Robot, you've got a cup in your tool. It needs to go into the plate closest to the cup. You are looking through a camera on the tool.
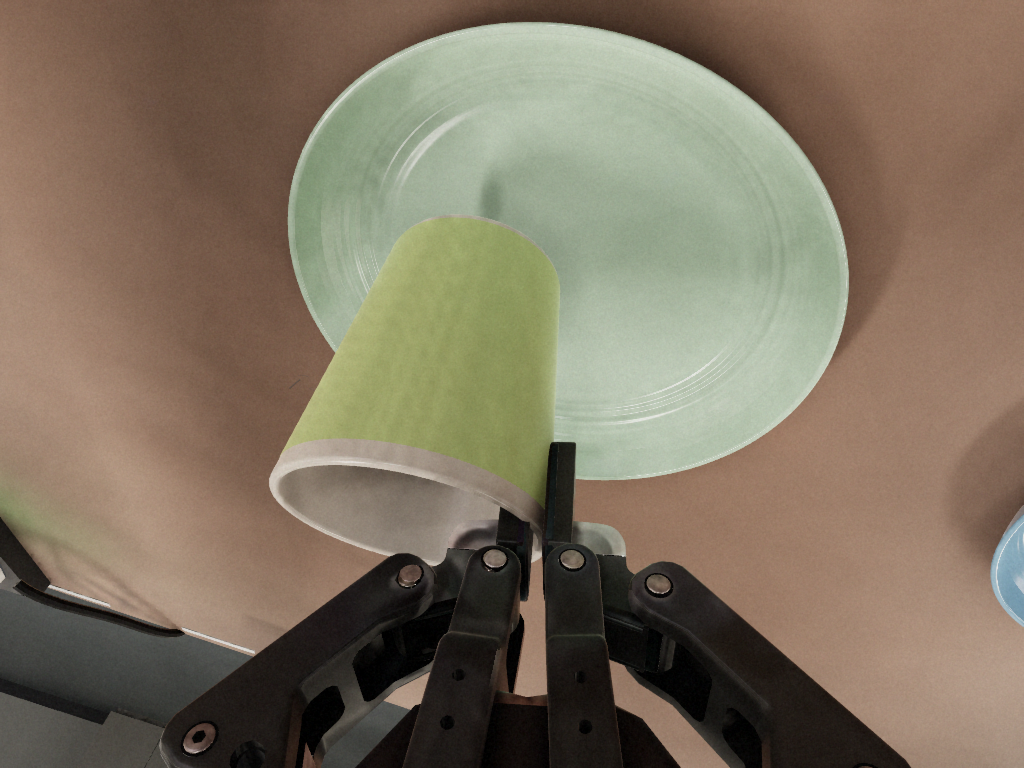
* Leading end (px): [477, 272]
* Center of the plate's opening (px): [545, 316]
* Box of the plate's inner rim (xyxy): [294, 35, 839, 477]
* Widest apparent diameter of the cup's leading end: 165 px
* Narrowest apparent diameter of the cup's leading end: 106 px
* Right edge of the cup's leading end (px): [555, 295]
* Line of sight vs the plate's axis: 42°
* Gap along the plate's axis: 8.9 mm
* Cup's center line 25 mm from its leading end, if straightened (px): [455, 320]
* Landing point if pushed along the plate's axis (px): [483, 257]
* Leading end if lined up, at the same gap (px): [540, 332]
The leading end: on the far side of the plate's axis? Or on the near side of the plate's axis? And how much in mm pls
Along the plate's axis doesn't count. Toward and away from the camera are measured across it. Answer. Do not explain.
Near side, 16.0 mm
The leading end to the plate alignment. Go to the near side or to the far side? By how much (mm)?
Far side, 16.0 mm
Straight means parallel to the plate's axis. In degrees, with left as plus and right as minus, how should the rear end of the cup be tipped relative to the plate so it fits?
+6°
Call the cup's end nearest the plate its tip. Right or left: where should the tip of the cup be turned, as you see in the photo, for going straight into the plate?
right
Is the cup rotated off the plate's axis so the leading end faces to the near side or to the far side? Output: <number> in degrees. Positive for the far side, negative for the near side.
-10
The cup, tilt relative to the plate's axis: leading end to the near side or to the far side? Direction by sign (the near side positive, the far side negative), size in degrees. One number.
10
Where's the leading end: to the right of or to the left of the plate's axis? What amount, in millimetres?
Left, 28.1 mm
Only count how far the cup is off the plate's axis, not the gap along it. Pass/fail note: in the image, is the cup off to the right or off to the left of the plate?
Off to the left
